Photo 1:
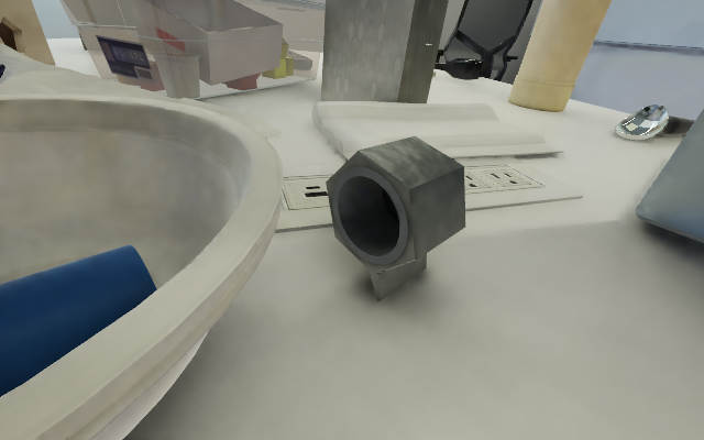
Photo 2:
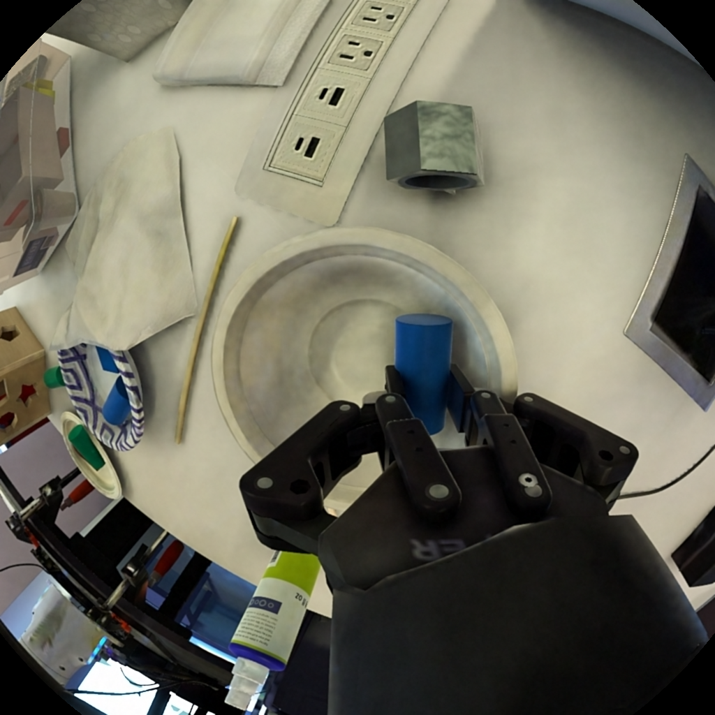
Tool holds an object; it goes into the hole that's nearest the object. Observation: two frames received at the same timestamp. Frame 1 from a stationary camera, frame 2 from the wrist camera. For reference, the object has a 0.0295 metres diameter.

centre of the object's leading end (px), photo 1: [154, 299]
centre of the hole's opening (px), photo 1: [366, 217]
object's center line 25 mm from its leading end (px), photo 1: [11, 359]
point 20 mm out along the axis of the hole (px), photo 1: [323, 236]
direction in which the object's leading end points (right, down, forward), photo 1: [0.71, -0.31, 0.63]
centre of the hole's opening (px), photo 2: [437, 182]
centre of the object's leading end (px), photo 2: [424, 318]
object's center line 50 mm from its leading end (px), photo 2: [420, 407]
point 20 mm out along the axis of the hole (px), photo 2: [438, 222]
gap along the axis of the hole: 68 mm
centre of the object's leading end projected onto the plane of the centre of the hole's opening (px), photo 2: [423, 183]
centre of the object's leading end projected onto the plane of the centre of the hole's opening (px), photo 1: [352, 214]

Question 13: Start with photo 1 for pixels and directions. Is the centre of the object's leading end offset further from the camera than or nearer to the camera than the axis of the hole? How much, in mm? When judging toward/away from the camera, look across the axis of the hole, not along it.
further, 6 mm

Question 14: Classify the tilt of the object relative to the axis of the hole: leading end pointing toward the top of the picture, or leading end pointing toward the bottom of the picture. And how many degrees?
down, 0.3 degrees

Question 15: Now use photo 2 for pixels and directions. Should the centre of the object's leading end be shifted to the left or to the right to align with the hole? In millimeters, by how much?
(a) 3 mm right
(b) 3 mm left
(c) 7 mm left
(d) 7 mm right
d
